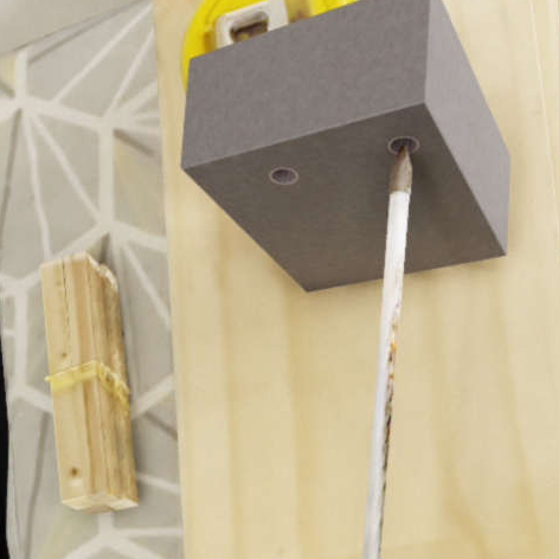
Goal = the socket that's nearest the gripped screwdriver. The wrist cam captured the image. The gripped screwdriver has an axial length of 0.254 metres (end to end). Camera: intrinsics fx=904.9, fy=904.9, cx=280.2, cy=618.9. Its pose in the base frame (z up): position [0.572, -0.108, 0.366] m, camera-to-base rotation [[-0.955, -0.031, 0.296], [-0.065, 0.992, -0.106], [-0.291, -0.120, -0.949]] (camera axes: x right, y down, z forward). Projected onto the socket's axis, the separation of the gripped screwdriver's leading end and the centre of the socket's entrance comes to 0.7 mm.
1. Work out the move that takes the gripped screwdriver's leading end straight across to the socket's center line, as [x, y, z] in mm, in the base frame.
[0.1, 0.0, -0.4]
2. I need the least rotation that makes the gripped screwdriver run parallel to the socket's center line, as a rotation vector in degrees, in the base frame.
[4, 0, 1]
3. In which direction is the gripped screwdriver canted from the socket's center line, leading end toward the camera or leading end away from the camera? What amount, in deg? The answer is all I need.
toward, 4 degrees
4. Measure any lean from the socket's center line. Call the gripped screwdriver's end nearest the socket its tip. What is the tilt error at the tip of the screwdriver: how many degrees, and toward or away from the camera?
4° toward the camera
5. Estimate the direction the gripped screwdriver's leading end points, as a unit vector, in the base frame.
[-0.01, -1.00, 0.08]
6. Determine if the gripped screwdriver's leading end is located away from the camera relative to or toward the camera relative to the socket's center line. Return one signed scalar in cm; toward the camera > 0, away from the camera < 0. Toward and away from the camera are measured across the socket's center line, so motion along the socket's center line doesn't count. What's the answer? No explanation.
0.0
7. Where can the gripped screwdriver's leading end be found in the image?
(403, 147)
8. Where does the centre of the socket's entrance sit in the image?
(403, 145)
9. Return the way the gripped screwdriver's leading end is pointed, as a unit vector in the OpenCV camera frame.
[0.05, -1.00, 0.03]
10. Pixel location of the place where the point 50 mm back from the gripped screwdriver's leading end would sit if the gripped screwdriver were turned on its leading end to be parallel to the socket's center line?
(393, 334)
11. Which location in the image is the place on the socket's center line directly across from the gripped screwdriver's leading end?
(403, 148)
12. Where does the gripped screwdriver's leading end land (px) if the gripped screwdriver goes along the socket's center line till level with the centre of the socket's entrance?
(403, 144)
